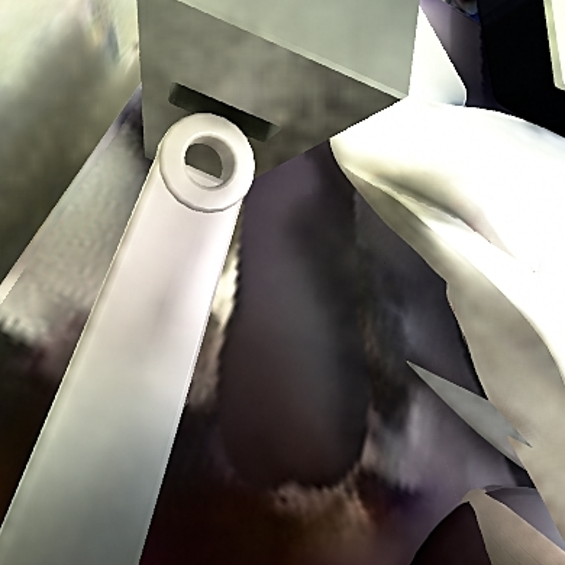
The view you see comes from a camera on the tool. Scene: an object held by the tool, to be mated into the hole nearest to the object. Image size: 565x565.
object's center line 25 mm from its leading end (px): (179, 235)
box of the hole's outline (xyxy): [167, 80, 283, 143]
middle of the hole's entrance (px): (221, 114)
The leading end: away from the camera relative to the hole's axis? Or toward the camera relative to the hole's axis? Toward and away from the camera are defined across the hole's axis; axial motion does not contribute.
away
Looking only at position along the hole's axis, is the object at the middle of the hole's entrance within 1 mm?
yes
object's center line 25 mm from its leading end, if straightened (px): (177, 235)
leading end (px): (220, 121)
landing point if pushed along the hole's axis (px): (221, 119)
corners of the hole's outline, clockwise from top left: (171, 80), (283, 127), (264, 143), (167, 102)
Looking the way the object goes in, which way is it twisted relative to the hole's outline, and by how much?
Clockwise, 9°
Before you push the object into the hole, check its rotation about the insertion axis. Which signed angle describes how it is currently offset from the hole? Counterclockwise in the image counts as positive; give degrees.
-9°
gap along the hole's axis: 0.5 mm
